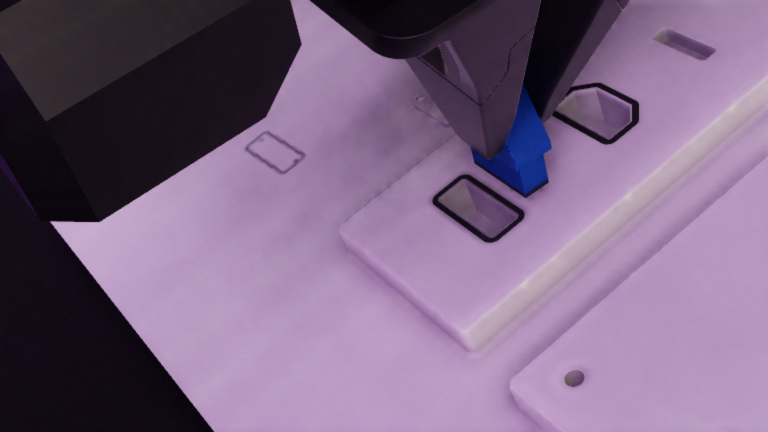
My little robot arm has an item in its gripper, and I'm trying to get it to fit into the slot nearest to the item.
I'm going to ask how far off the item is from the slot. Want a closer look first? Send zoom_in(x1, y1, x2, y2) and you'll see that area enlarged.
zoom_in(370, 80, 640, 350)
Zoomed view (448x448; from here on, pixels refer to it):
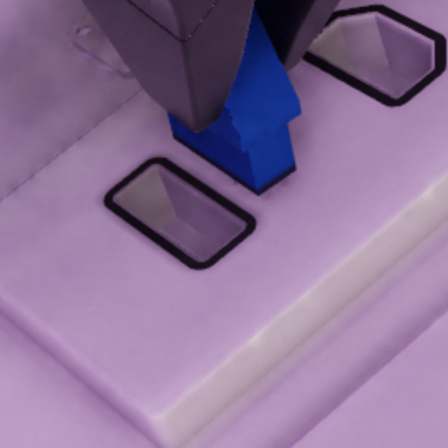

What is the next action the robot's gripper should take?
Swing the item's rear end 6° to the left, pivoting on its lower end. Move the item 9.8 mm to the left and 3.4 mm nearer to the camera. Then slide it straight in.

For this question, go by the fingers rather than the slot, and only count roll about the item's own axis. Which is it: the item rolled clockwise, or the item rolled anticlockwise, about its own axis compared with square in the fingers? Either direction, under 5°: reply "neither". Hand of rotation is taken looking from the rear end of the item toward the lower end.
neither

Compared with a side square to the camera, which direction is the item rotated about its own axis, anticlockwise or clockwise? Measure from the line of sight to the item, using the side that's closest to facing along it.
Anticlockwise

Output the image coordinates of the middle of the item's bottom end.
(233, 153)

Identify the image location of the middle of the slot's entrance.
(178, 211)

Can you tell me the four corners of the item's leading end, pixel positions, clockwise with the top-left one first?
(173, 138), (210, 113), (297, 169), (258, 196)

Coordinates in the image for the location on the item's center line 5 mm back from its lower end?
(227, 125)

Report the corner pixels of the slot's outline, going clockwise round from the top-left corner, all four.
(114, 197), (155, 164), (245, 225), (202, 261)

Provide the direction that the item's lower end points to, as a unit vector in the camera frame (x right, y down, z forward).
[0.25, 0.72, 0.65]

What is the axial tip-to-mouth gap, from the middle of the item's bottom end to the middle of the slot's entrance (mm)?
2.9 mm

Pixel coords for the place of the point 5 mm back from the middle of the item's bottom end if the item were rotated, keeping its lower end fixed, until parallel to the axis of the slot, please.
(224, 127)

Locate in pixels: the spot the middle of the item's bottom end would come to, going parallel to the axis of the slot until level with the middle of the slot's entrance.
(239, 168)
